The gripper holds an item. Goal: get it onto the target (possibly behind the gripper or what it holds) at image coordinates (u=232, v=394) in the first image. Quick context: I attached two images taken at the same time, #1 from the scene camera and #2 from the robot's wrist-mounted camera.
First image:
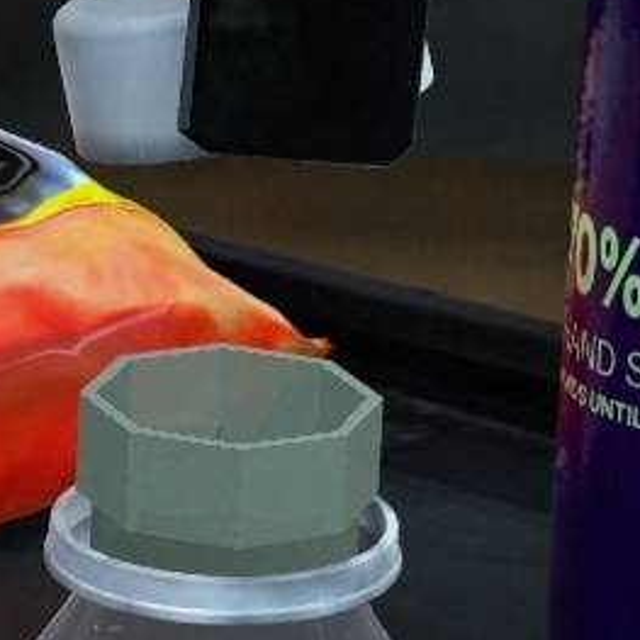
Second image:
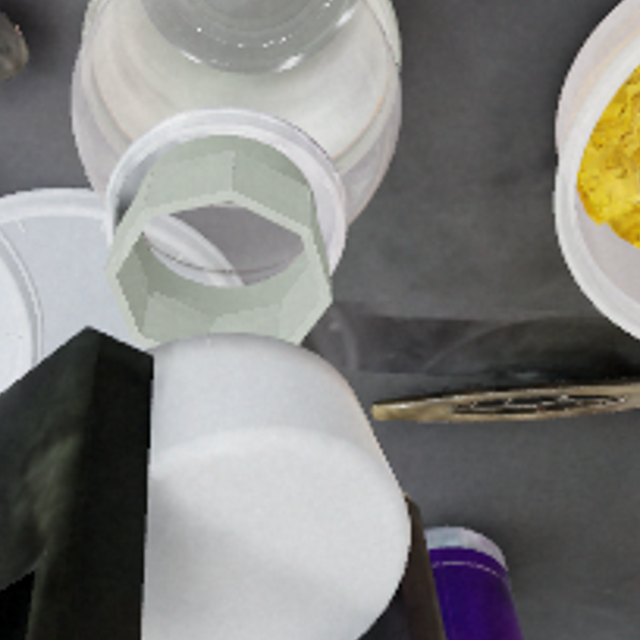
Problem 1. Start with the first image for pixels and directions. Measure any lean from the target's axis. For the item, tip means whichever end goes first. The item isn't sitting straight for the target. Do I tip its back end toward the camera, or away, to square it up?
Toward
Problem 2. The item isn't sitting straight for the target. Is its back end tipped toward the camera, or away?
Away
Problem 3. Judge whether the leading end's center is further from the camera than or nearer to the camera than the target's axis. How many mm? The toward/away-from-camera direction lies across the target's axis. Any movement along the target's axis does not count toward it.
further, 1 mm
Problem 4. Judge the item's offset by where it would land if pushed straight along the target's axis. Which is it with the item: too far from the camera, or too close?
Too far from the camera, 1 mm.
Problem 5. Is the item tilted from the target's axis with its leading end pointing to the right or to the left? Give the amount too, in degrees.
right, 15°
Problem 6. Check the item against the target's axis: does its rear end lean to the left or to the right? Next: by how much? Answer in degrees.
left, 15°
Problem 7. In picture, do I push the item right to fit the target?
No
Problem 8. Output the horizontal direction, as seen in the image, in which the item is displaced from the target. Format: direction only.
right
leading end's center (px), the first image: (256, 116)
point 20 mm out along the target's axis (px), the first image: (241, 197)
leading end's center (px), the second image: (201, 472)
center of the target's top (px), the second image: (217, 287)
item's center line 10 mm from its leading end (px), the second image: (224, 553)
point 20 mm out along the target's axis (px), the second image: (207, 403)
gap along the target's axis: 28 mm
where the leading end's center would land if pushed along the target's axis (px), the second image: (216, 298)
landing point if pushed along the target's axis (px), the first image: (243, 390)
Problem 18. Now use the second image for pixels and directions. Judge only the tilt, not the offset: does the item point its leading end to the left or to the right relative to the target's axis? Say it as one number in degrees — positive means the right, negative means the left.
-16
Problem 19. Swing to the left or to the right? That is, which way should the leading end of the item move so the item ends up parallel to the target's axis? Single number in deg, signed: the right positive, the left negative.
16
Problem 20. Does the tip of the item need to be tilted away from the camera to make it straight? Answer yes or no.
no
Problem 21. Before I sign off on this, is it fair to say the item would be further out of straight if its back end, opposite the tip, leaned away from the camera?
No
